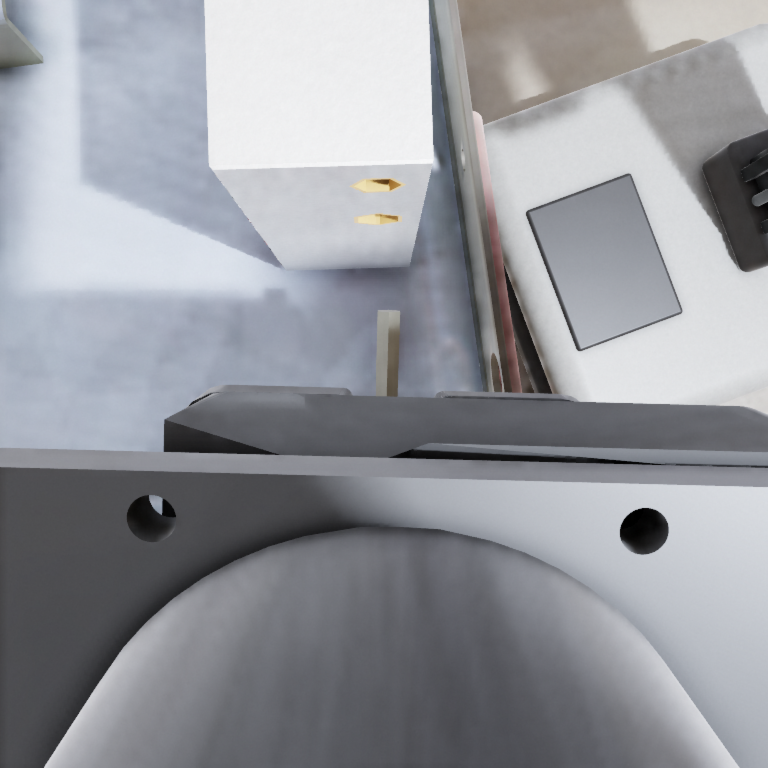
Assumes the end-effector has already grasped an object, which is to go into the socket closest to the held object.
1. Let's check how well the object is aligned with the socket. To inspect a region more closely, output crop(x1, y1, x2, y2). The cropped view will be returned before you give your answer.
crop(300, 160, 570, 430)
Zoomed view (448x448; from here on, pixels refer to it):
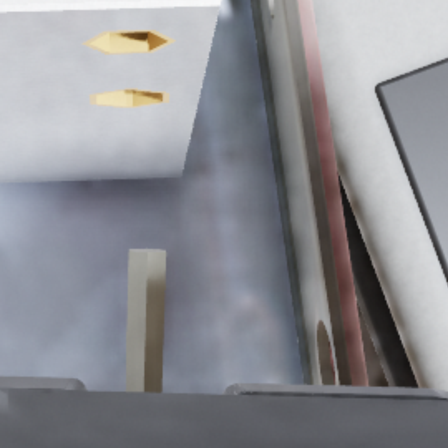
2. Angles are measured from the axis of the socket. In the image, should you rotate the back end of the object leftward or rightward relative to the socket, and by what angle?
Rightward, 4.2°
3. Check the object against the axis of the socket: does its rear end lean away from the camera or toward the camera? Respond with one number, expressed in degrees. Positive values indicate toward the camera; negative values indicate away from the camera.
-11.9
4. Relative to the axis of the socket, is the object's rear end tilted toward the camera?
no
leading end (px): [147, 250]
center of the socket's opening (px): [129, 98]
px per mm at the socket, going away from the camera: 1.9
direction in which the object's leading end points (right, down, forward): [0.04, -0.98, -0.19]
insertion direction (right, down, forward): [-0.03, -1.00, 0.02]
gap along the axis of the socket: 19 mm
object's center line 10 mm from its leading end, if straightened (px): [150, 329]
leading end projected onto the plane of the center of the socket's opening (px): [142, 101]
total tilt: 12.6 deg
